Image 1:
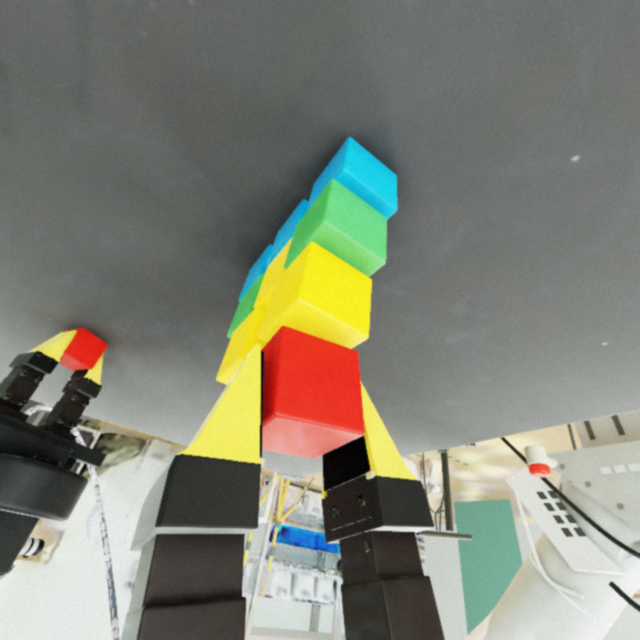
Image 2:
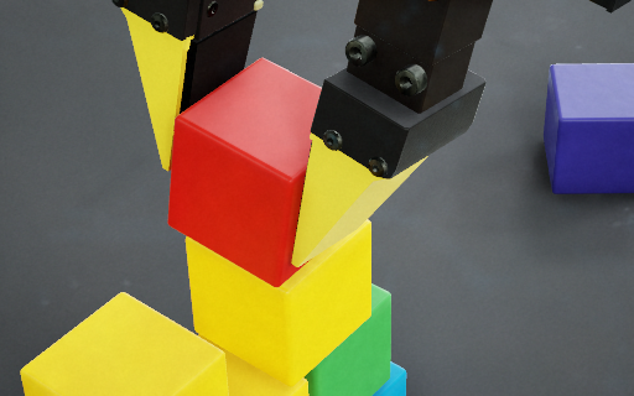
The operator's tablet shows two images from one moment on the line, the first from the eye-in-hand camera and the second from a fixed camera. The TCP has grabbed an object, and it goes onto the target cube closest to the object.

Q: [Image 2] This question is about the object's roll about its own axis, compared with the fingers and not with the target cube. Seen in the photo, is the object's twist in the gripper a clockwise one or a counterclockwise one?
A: It's a counterclockwise twist.
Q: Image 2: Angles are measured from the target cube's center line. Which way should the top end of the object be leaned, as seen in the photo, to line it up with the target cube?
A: Left
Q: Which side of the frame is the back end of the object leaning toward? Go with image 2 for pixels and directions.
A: Right
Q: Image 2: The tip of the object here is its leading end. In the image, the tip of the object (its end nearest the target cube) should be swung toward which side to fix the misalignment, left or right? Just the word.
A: right
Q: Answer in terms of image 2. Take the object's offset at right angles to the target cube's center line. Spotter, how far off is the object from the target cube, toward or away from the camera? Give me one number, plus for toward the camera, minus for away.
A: +4 mm
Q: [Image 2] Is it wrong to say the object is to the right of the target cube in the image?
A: Yes
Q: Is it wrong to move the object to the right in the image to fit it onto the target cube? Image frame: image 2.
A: No
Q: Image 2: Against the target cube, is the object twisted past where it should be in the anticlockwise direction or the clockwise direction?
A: anticlockwise
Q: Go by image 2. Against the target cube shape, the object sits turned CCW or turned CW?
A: CCW
